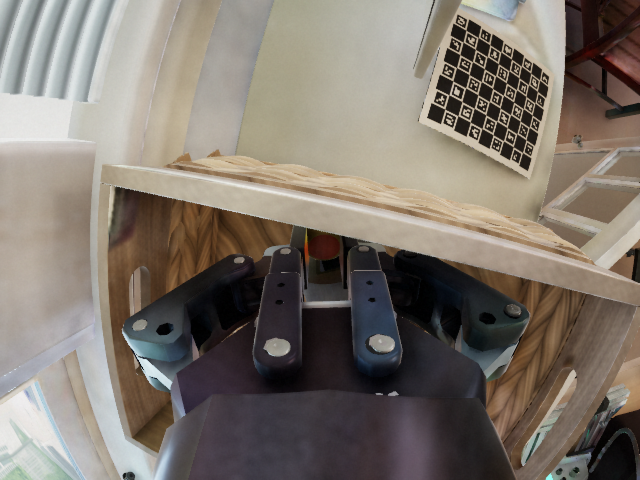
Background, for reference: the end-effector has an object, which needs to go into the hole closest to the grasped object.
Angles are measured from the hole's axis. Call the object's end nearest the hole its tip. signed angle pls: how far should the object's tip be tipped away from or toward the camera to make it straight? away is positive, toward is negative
-14°

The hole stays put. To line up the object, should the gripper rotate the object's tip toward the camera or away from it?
Rotate the tip 14° toward the camera.

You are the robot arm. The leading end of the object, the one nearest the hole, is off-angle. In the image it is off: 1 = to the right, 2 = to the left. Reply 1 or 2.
2

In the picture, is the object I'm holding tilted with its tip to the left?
Yes

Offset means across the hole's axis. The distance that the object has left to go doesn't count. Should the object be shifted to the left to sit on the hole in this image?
No
